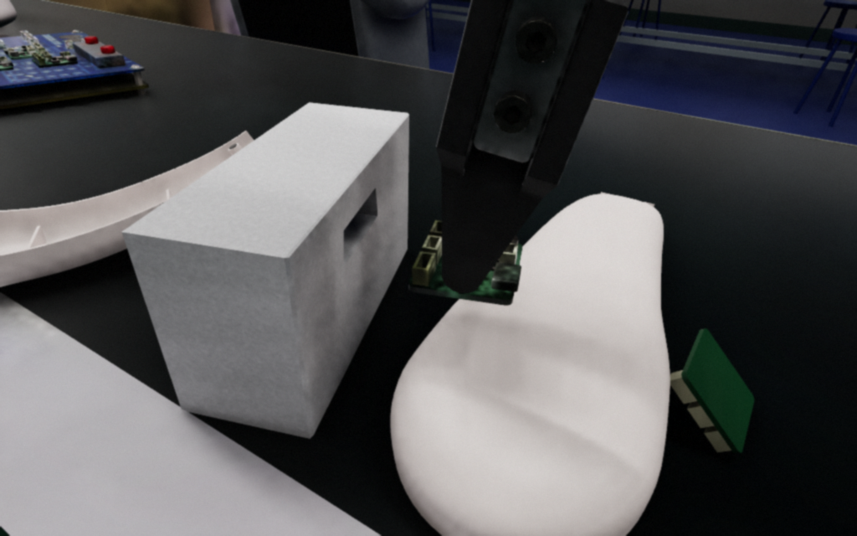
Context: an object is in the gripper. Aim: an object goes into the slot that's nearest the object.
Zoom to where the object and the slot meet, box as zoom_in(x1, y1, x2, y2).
zoom_in(200, 70, 560, 430)
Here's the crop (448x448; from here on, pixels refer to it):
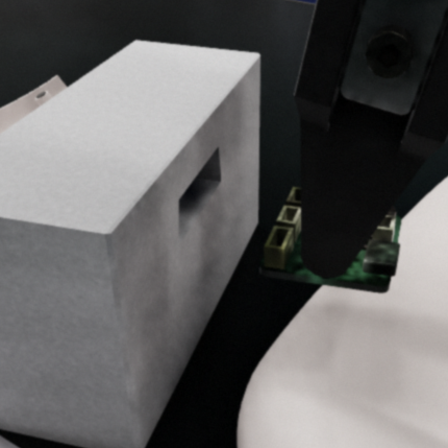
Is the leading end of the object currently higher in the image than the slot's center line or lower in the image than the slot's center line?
lower
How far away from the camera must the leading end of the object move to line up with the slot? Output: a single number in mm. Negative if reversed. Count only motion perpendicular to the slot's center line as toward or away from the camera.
18
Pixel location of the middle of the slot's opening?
(200, 191)
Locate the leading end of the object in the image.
(274, 226)
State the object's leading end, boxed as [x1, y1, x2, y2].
[257, 186, 289, 272]
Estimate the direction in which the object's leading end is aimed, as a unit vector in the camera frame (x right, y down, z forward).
[-0.97, -0.13, 0.20]
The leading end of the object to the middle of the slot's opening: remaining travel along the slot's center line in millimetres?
21 mm
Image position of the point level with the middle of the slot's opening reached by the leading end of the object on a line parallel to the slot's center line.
(170, 210)
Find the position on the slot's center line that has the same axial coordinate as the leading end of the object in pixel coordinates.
(293, 204)
